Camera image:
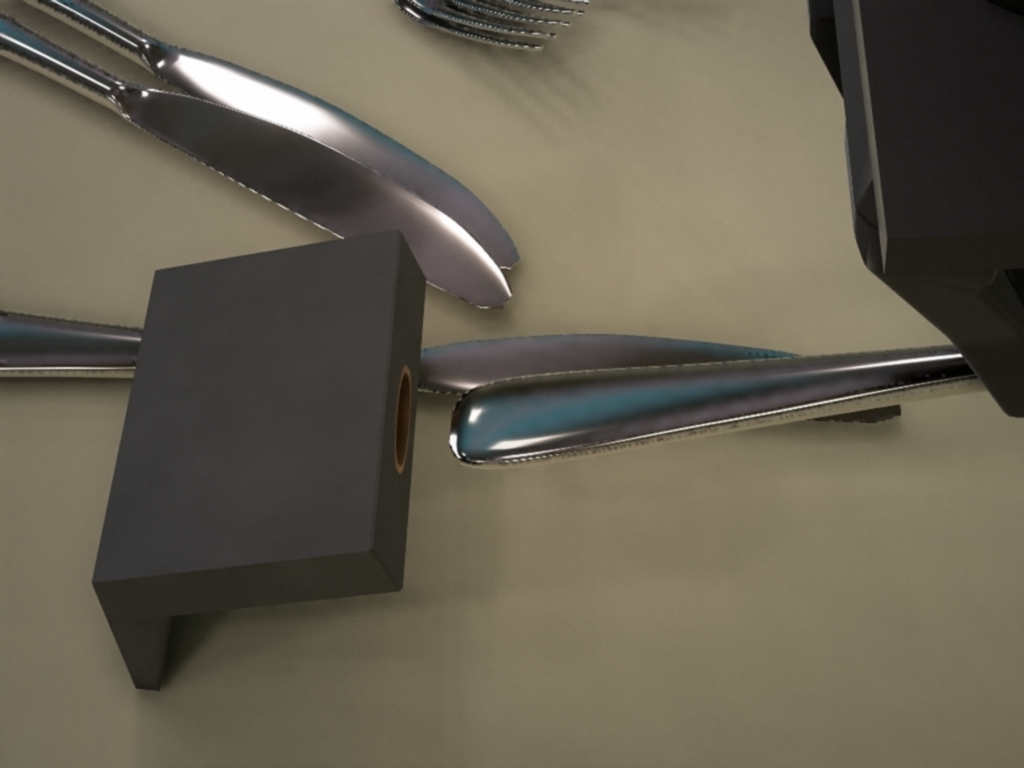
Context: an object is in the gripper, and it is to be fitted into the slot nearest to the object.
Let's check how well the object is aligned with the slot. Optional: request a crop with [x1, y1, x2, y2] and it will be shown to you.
[300, 240, 750, 690]
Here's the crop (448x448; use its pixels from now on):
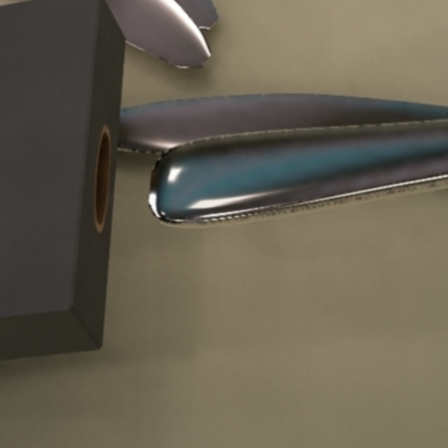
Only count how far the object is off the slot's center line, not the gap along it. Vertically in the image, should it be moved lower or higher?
Higher
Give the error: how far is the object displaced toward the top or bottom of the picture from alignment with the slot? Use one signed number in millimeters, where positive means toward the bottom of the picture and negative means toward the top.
+3.0 mm
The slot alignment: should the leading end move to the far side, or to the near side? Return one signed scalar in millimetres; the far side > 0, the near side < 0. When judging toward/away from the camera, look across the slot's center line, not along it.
-3.3
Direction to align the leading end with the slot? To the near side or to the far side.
Near side
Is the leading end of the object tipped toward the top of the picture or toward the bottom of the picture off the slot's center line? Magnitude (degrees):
Up, 1°
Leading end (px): (151, 188)
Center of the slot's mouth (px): (102, 177)
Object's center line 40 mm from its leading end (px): (373, 161)
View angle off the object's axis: 73°
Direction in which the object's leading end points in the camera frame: [-0.96, 0.12, 0.25]
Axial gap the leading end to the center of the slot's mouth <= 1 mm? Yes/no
No
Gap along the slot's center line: 7.6 mm
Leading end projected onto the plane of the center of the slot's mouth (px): (110, 193)
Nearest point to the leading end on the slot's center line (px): (143, 172)
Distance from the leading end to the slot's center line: 4.5 mm
